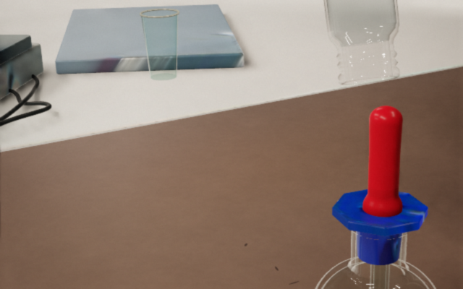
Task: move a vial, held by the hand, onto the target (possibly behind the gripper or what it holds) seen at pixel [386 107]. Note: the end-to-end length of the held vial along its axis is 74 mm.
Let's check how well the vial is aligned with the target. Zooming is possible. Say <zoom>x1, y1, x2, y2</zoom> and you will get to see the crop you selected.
<zoom>303, 0, 463, 160</zoom>
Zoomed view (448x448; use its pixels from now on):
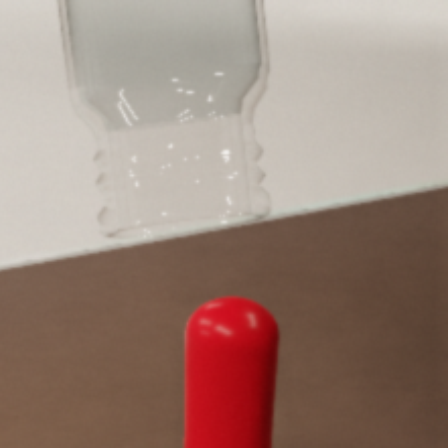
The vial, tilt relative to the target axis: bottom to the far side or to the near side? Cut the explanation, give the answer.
near side
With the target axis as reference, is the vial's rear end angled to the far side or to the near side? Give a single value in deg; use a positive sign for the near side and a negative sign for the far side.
-12
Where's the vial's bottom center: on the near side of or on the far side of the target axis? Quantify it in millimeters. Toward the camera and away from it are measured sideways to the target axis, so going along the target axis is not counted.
2.8 mm to the near side
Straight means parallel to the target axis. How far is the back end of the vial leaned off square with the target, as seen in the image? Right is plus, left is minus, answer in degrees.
-8°
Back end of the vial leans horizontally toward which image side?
Left
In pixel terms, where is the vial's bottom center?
(185, 226)
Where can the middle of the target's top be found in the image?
(233, 300)
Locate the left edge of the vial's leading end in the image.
(98, 237)
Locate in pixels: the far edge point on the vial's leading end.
(189, 219)
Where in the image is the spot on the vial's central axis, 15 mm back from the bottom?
(172, 115)
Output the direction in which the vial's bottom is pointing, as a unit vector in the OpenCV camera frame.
[0.14, 0.98, 0.13]
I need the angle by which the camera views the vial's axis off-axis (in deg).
85
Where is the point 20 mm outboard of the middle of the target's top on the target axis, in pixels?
(238, 158)
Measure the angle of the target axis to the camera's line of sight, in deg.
72
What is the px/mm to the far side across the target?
2.3
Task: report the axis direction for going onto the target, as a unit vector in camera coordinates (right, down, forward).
[0.03, 0.94, 0.35]
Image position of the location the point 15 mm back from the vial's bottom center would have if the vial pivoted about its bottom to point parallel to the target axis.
(188, 117)
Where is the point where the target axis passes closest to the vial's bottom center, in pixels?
(236, 222)
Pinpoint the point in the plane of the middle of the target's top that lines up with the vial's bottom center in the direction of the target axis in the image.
(183, 305)
